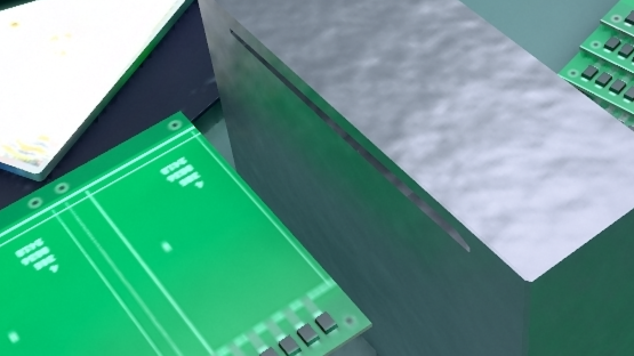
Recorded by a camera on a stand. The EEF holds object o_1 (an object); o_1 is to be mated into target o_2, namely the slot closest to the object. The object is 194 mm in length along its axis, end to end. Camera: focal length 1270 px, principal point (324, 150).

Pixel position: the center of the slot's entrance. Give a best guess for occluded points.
(339, 131)
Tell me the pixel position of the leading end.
(268, 209)
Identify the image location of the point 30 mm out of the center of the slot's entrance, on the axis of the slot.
(219, 206)
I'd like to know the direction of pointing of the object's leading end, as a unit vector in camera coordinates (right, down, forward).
[0.81, -0.48, 0.32]
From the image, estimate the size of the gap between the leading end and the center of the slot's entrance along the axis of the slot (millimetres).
11.0 mm
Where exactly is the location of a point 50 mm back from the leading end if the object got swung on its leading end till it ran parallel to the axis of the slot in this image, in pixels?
(82, 328)
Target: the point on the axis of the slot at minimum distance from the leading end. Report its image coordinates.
(296, 158)
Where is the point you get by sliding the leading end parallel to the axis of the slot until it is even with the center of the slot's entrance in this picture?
(306, 185)
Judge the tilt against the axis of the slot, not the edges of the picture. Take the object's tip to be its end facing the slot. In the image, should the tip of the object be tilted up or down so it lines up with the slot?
up
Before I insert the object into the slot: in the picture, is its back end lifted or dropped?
Lifted
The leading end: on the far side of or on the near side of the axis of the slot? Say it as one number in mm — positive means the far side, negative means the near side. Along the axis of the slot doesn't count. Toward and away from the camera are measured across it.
37.1
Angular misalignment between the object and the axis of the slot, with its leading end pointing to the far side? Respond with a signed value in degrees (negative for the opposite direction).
-1
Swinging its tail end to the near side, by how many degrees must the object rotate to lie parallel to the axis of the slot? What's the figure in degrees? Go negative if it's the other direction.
1
